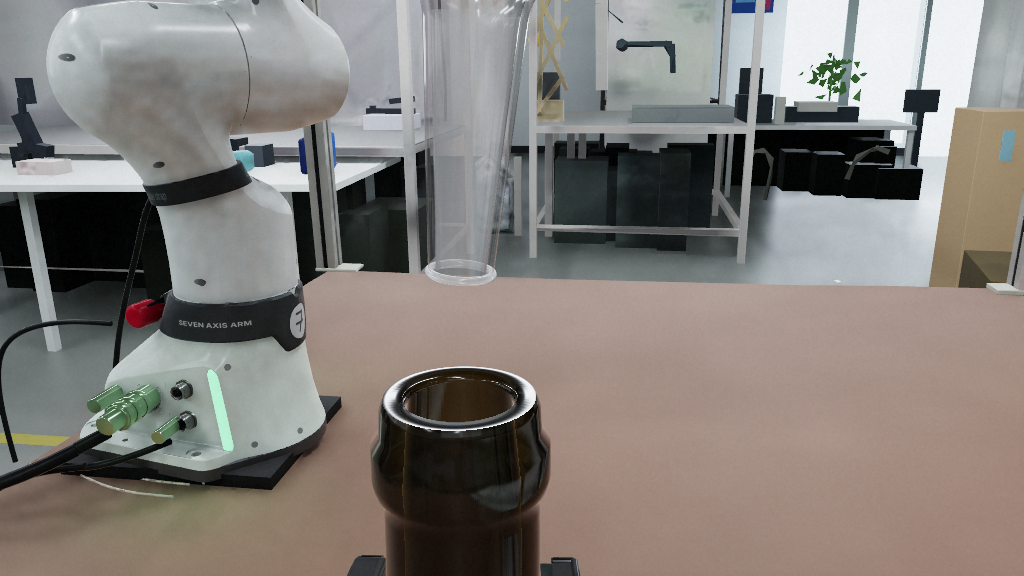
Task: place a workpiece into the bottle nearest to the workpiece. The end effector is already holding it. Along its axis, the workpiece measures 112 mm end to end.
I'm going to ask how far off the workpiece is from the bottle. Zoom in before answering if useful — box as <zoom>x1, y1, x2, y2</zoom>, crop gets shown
<zoom>130, 0, 700, 570</zoom>
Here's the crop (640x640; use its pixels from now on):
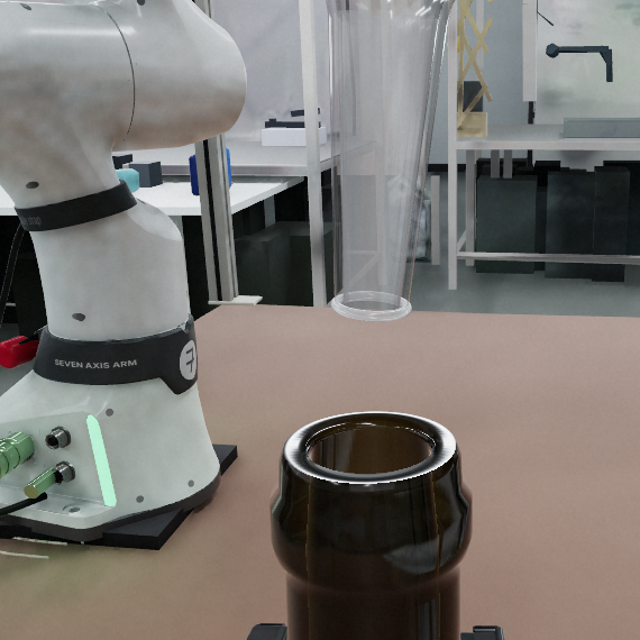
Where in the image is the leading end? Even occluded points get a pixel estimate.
[371, 310]
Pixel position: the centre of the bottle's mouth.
[370, 444]
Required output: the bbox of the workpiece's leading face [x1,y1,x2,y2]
[330, 299, 411, 323]
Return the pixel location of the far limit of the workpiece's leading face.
[370, 299]
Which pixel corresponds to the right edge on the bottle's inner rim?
[433, 442]
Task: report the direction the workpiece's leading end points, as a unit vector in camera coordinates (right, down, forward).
[-0.07, 0.95, 0.30]
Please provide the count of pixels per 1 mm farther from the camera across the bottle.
2.6
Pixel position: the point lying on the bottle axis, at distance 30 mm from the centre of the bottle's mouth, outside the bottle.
[364, 261]
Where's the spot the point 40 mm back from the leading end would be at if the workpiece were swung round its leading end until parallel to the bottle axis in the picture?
[363, 35]
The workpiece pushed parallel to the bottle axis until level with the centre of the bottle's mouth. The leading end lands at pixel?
[375, 445]
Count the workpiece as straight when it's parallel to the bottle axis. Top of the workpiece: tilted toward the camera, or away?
Toward
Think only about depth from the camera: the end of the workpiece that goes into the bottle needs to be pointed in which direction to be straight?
Toward the camera
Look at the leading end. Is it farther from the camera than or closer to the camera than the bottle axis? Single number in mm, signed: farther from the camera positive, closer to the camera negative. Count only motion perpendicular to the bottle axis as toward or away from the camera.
0
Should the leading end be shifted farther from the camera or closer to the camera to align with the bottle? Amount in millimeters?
0 mm
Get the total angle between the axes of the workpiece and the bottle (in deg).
4.9 deg
